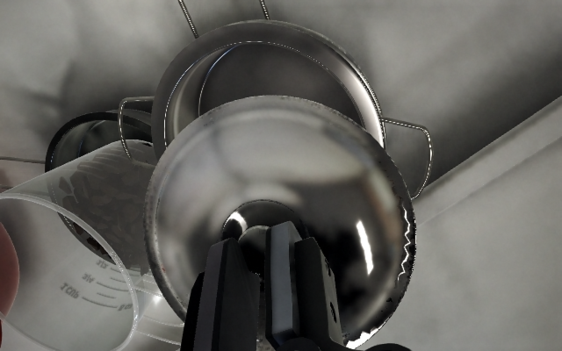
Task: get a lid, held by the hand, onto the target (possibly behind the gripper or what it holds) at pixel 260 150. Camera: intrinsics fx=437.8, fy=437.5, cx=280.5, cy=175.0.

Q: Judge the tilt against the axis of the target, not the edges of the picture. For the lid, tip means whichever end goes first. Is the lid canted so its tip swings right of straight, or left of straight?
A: Left

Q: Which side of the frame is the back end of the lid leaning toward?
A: Right

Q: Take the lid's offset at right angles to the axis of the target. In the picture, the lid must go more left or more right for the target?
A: More left

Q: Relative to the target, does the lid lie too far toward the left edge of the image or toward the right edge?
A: It lies too far toward the right edge.

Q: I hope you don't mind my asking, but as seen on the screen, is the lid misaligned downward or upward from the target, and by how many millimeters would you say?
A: Downward, 14.4 mm

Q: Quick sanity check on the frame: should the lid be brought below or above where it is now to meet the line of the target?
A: Above

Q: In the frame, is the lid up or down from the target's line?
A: It's down from the line in the frame.

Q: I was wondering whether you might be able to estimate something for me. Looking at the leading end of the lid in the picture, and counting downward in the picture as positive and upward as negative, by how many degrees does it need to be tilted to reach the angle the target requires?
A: -17°
